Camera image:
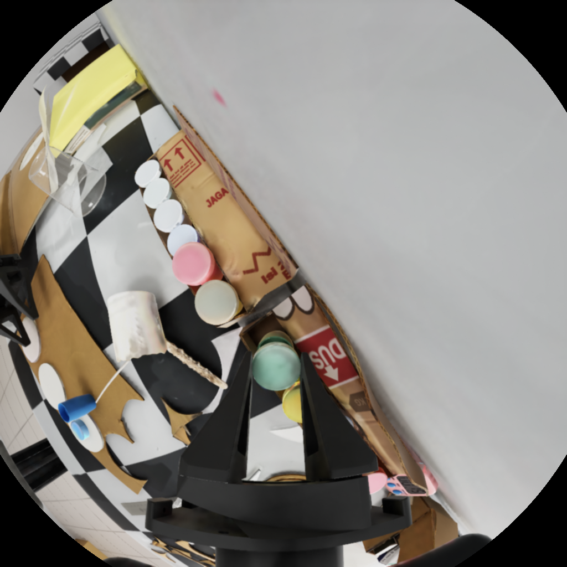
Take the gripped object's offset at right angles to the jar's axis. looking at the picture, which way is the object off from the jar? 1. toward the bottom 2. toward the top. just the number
1
